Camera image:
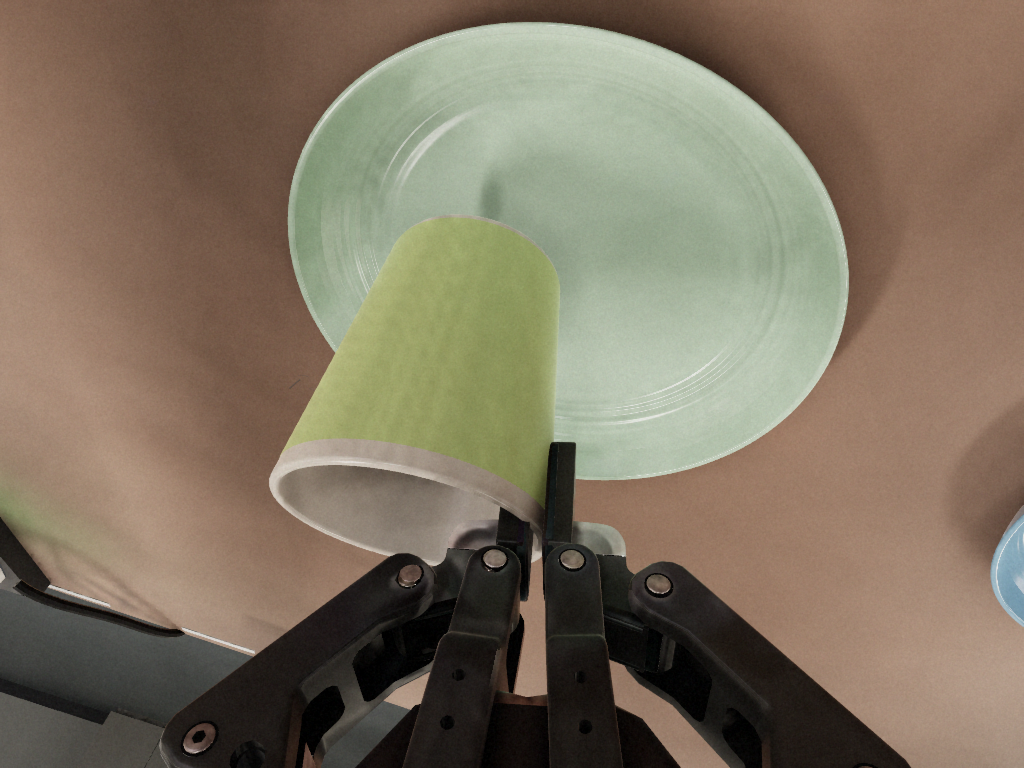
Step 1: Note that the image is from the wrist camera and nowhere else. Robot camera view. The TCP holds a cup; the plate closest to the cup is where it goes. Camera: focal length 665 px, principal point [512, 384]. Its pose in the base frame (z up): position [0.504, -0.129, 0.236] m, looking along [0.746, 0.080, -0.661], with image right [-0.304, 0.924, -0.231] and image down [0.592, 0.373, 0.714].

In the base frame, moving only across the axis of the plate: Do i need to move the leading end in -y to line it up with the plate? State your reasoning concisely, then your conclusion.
Move right ≈ 28.1 mm, along [-0.05, 1.00, 0.00]
Move away from the camera ≈ 16.0 mm, along [1.00, 0.05, 0.00]
y: 28.1 × 1.0 + 16.0 × 0.05 = 28.9 mm
Answer: no
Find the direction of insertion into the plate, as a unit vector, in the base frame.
[0.00, 0.00, -1.00]
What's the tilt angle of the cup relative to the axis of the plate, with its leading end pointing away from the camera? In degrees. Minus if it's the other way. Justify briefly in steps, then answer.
If it were straight, the cup would be seen about 41° from end-on
It's seen about 51° from end-on
Its back end leans 51 - 41 = 10° away from the camera, so its leading end points toward the camera
Answer: -10
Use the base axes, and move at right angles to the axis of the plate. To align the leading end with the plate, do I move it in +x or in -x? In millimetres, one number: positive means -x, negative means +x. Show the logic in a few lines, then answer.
Move right ≈ 28.1 mm, along [-0.05, 1.00, 0.00]
Move away from the camera ≈ 16.0 mm, along [1.00, 0.05, 0.00]
x: 28.1 × -0.05 + 16.0 × 1.0 = 14.6 mm
Answer: -14.6
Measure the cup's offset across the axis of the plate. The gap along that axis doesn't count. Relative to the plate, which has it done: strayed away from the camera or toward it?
toward
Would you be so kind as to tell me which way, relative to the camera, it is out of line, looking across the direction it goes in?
Toward the camera
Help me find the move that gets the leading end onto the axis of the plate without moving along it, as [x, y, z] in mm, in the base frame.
[14.6, 28.8, 0.0]
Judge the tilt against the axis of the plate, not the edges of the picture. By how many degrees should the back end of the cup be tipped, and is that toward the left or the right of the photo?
6°, toward the left.
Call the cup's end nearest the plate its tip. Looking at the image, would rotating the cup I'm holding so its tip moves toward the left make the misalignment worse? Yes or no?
Yes
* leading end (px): [477, 272]
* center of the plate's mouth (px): [545, 316]
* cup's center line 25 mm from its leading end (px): [460, 331]
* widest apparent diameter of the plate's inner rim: 554 px
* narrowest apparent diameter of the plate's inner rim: 431 px
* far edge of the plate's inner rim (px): [485, 456]
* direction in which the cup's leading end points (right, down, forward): [0.18, -0.84, 0.51]
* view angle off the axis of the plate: 42°
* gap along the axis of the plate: 8.9 mm
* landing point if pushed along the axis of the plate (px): [483, 257]
